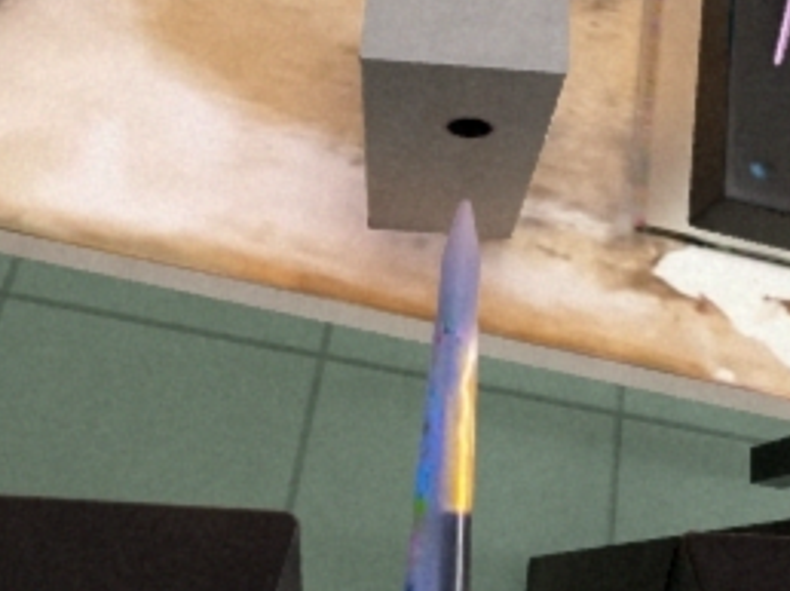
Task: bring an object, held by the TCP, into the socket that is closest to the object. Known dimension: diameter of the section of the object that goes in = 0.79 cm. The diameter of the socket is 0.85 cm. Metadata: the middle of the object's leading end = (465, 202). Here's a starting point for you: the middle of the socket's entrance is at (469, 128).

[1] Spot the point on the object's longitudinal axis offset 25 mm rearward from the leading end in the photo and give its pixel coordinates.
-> (454, 346)
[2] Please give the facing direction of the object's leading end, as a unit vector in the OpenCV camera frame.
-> [0.06, -0.88, 0.46]
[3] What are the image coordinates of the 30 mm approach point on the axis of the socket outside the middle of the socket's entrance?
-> (461, 286)
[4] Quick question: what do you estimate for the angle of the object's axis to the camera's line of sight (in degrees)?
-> 69.2°
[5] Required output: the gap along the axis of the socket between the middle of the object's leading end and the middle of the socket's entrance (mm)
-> 16.5 mm
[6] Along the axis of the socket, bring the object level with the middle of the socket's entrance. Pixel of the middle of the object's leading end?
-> (469, 117)
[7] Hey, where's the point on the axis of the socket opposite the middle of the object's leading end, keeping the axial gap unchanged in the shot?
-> (465, 211)
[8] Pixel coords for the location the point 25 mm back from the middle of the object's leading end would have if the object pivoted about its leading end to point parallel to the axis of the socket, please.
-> (457, 346)
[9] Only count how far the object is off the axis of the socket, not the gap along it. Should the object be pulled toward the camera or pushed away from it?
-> pushed
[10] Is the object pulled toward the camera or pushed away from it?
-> pulled
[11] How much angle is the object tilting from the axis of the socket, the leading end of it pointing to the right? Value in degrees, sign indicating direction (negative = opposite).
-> 1.2
